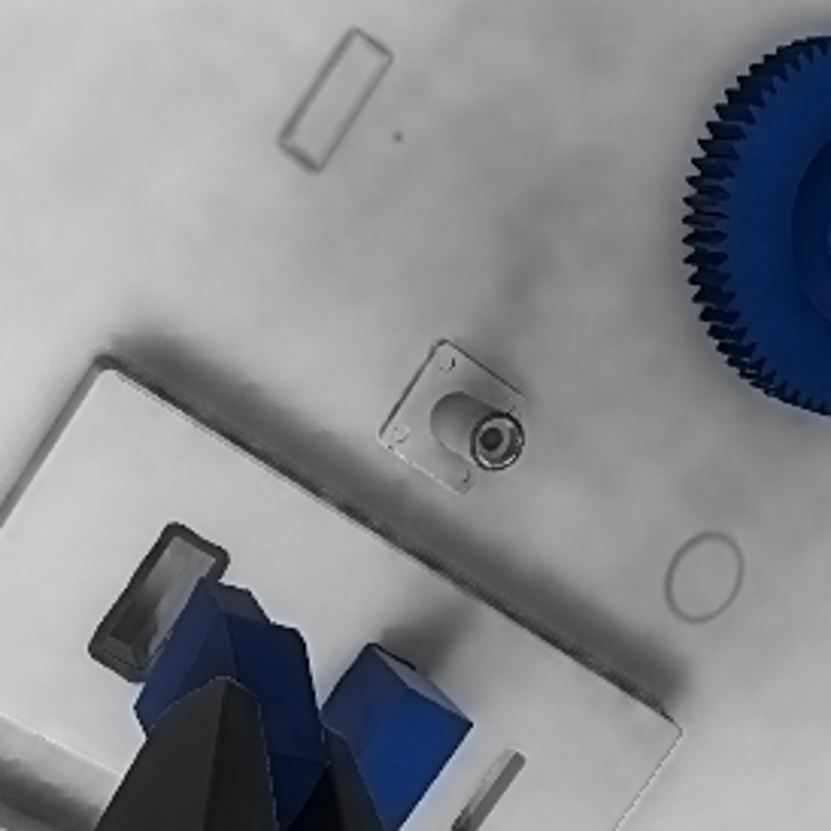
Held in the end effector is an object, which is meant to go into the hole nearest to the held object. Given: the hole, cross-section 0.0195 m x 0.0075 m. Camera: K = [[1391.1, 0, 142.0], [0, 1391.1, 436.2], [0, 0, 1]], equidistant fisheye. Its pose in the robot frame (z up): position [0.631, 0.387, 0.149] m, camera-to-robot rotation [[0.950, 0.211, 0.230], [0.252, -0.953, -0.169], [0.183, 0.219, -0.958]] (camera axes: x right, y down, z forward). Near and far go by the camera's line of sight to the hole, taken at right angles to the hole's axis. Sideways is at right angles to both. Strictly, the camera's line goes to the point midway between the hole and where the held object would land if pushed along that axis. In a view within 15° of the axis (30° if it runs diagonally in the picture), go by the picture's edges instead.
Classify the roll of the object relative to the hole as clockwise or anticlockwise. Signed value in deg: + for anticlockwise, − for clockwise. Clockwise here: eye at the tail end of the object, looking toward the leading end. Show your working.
Across its leading end, its midline runs from [157, 714] to [226, 583]
Matched to the hole, that would run from [145, 710] to [238, 588]
So it's rolled about 11° anticlockwise
So: 11
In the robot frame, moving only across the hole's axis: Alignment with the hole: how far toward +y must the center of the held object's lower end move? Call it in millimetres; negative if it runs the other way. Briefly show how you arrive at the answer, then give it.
Move to the right ≈ -0.6 mm, along [0.72, 0.69, 0.00]
Move further from the camera ≈ 7.7 mm, along [0.69, -0.72, 0.00]
y: -0.6 × 0.69 + 7.7 × -0.72 = -6.0 mm
So: -6.0
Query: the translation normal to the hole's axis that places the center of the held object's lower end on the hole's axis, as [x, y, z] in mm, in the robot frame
[4.9, -6.0, 0.0]
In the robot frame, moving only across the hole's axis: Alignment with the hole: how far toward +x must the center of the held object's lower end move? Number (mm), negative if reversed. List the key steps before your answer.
Move to the right ≈ -0.6 mm, along [0.72, 0.69, 0.00]
Move further from the camera ≈ 7.7 mm, along [0.69, -0.72, 0.00]
x: -0.6 × 0.72 + 7.7 × 0.69 = 4.9 mm
So: 4.9
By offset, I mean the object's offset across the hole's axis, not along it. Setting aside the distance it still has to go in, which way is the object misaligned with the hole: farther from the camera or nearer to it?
Nearer
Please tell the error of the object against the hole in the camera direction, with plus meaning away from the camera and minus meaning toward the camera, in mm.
-7.7 mm
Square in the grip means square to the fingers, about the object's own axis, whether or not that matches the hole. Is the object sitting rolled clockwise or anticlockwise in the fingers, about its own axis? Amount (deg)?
13 degrees anticlockwise
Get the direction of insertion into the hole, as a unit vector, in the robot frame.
[0.00, 0.00, -1.00]
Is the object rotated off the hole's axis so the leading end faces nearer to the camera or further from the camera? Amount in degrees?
13 degrees nearer
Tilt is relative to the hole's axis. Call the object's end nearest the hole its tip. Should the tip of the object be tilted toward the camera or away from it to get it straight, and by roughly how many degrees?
Away from the camera, 13°
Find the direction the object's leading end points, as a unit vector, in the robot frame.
[-0.14, 0.18, -0.97]
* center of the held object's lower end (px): [191, 650]
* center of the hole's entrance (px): [158, 604]
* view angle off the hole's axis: 23 degrees
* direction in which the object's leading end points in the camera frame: [-0.26, -0.41, 0.87]
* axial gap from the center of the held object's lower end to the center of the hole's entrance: 35.1 mm
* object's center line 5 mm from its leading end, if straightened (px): [201, 667]
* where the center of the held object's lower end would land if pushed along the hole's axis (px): [136, 558]
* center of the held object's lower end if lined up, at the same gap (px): [217, 704]
